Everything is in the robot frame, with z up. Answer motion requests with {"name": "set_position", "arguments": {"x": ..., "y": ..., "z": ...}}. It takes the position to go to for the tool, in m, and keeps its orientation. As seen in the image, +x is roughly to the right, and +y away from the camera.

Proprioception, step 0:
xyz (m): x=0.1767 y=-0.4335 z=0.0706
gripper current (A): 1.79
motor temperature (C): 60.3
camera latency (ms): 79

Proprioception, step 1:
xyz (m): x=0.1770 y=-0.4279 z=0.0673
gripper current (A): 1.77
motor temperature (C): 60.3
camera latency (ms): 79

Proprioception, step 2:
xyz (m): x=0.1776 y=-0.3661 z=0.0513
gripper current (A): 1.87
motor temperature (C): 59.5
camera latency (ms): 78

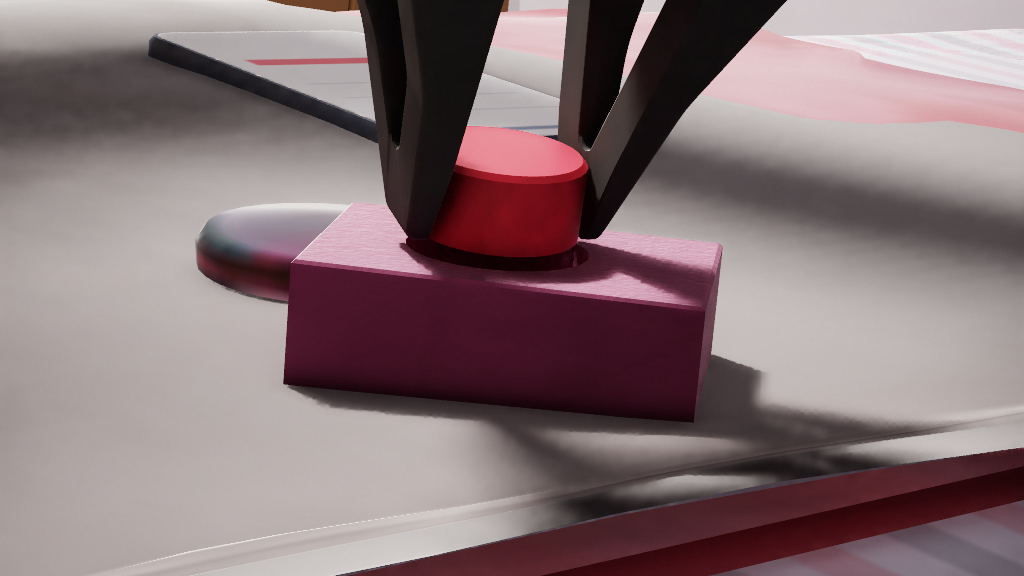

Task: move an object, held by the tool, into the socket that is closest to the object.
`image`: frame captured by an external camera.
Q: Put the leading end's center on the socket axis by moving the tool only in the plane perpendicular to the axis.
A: {"name": "set_position", "arguments": {"x": 0.1787, "y": -0.3675, "z": 0.0513}}
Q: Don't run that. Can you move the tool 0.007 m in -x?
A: {"name": "set_position", "arguments": {"x": 0.1706, "y": -0.3661, "z": 0.0513}}
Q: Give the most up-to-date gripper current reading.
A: 1.87 A
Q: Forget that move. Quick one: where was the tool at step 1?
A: x=0.1770 y=-0.4279 z=0.0673
